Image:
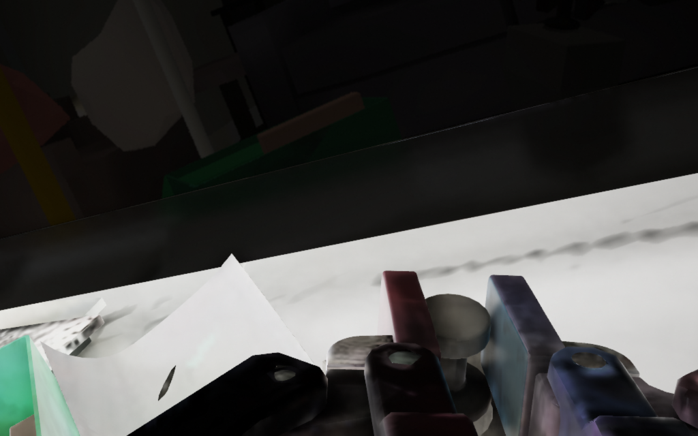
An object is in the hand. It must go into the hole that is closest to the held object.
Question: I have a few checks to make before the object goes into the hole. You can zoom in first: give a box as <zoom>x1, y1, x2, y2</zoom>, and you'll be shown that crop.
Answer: <zoom>360, 260, 530, 430</zoom>
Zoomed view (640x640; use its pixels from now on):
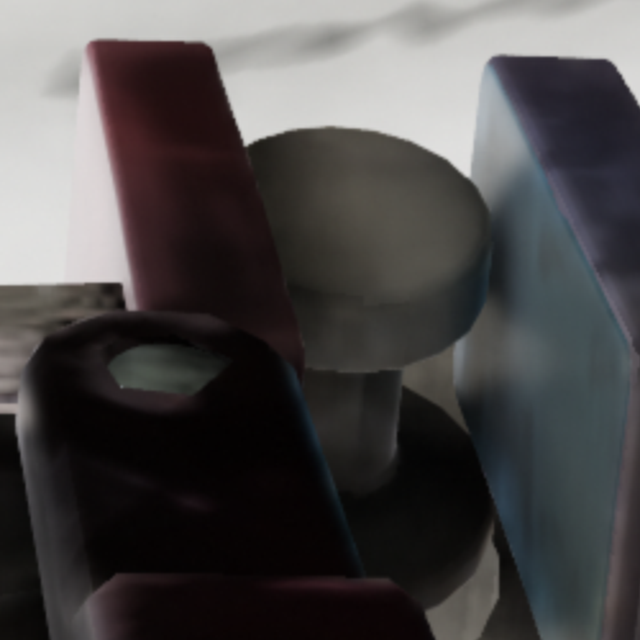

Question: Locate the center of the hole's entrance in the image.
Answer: (310, 554)

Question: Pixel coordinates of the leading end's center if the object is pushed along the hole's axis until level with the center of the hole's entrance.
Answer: (315, 534)

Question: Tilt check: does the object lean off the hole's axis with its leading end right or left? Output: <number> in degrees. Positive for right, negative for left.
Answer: 0.1

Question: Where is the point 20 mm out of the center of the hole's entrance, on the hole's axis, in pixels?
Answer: (335, 282)

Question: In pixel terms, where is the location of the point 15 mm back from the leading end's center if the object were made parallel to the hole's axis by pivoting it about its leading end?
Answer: (337, 310)

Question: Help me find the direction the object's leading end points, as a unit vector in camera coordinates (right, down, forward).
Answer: [-0.01, 0.86, 0.50]

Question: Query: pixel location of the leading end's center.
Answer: (317, 513)

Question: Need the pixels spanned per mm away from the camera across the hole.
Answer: 12.3

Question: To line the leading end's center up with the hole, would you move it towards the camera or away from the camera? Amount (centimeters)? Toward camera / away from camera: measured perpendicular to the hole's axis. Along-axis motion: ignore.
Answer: 0.17 cm towards

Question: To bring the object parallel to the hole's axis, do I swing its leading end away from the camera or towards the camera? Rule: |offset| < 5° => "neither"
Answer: neither

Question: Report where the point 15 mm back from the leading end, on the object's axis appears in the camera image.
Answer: (337, 308)
